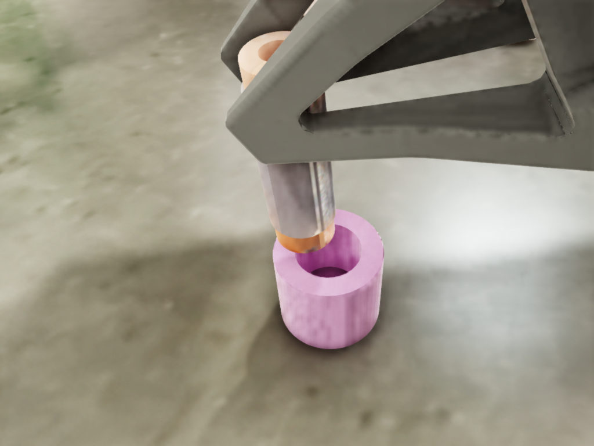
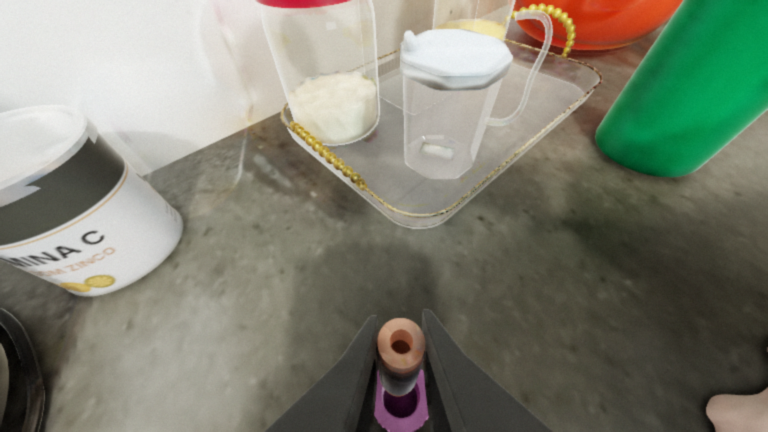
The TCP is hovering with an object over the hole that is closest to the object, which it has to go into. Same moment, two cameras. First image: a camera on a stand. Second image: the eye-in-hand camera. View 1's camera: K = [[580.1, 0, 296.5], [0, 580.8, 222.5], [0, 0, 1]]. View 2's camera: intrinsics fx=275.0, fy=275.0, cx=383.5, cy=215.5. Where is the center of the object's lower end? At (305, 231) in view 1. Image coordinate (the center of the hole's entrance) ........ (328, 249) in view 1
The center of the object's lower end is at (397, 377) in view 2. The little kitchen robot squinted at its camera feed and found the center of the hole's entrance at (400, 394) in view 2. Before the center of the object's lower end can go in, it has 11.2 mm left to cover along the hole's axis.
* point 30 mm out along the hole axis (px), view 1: (325, 178)
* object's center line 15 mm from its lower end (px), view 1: (299, 194)
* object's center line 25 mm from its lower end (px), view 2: (398, 364)
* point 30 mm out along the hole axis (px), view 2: (401, 387)
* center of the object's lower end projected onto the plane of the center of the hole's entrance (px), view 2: (397, 380)
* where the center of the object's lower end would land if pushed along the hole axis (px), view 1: (307, 255)
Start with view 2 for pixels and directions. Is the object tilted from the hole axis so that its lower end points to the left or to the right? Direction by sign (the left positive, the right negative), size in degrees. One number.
1
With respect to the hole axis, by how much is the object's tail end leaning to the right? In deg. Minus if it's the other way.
1
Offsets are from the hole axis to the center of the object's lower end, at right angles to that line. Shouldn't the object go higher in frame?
No
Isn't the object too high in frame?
Yes
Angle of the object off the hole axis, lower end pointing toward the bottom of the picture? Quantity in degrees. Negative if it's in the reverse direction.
3
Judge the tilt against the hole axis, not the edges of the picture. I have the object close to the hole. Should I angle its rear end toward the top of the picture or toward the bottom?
Bottom
